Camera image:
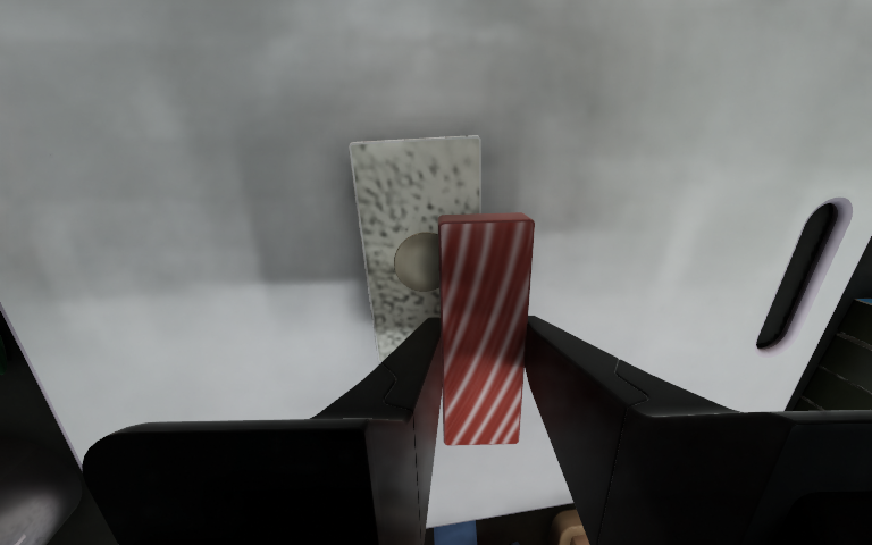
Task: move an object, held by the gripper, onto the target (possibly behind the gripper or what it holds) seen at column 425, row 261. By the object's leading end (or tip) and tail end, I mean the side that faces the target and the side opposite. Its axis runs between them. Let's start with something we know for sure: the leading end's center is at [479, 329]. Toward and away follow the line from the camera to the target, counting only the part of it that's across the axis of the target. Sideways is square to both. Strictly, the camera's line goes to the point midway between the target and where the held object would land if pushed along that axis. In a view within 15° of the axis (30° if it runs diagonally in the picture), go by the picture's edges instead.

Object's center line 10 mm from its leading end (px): [483, 345]
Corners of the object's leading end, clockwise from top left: [437, 214], [525, 211], [512, 420], [442, 421]
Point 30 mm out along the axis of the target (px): [443, 305]
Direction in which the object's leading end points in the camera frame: [0.00, -0.34, 0.94]
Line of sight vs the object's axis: 30°
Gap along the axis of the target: 0.57 cm
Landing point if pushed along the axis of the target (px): [474, 320]
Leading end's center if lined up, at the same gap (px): [427, 268]

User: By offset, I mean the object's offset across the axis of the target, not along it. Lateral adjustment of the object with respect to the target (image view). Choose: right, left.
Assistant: Left

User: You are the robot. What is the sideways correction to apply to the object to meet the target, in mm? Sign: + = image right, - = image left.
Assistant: -5.6 mm

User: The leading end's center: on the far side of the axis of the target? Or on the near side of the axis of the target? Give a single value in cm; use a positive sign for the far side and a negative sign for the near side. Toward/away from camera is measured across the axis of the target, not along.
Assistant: 2.70

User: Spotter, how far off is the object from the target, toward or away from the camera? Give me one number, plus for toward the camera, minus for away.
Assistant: -27.0 mm

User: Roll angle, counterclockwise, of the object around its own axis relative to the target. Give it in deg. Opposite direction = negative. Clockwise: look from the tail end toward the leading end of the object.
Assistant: -1

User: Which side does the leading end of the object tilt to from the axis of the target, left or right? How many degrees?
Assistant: Right, 8°

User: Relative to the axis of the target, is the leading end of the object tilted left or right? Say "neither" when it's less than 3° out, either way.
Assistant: Right

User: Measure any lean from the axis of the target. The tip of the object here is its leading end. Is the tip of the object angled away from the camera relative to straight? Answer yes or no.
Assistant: yes
